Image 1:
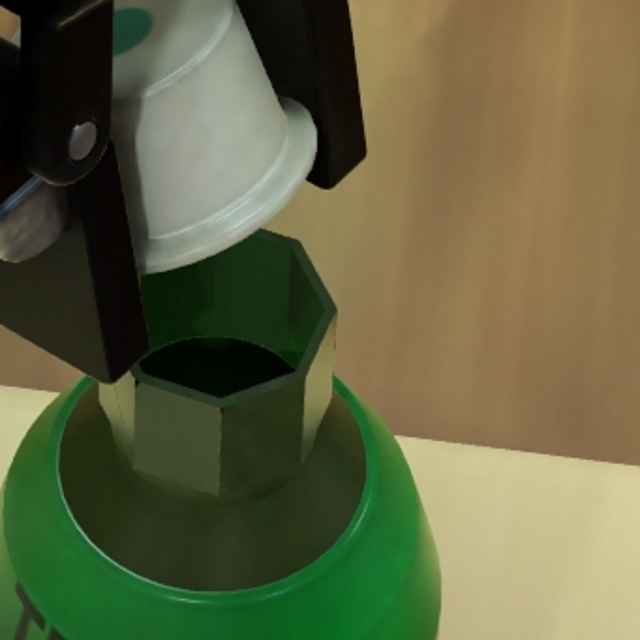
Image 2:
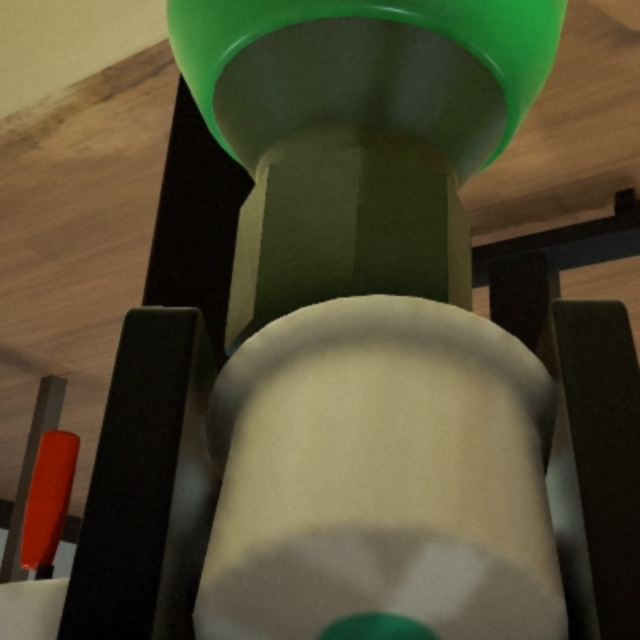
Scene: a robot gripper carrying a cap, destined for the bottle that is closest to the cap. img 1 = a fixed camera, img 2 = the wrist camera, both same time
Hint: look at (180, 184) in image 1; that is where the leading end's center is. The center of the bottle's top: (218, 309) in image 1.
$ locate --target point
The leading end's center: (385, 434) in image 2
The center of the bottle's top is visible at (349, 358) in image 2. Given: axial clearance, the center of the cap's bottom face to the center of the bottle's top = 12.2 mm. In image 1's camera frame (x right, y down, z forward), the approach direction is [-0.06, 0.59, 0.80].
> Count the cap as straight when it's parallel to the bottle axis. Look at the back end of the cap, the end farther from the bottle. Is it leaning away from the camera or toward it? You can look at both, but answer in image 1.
Away
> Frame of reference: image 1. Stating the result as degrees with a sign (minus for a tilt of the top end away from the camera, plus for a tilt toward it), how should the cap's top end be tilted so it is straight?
+18°
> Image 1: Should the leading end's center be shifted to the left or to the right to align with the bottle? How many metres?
Right, 0.0050 m
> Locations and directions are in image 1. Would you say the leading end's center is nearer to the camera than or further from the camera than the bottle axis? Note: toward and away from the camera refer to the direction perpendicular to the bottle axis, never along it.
Further
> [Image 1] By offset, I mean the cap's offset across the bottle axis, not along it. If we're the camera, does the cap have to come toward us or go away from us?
toward us
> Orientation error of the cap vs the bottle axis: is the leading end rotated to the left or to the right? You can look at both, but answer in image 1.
Right
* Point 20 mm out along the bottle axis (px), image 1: (220, 214)
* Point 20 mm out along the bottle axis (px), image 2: (340, 531)
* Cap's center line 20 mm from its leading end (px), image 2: (379, 611)
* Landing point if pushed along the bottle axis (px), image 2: (389, 324)
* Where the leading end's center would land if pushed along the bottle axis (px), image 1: (179, 242)
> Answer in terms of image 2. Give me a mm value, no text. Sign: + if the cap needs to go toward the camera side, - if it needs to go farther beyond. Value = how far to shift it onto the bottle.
-10.4
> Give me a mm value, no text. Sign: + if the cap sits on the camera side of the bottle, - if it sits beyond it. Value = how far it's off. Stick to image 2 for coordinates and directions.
10.4
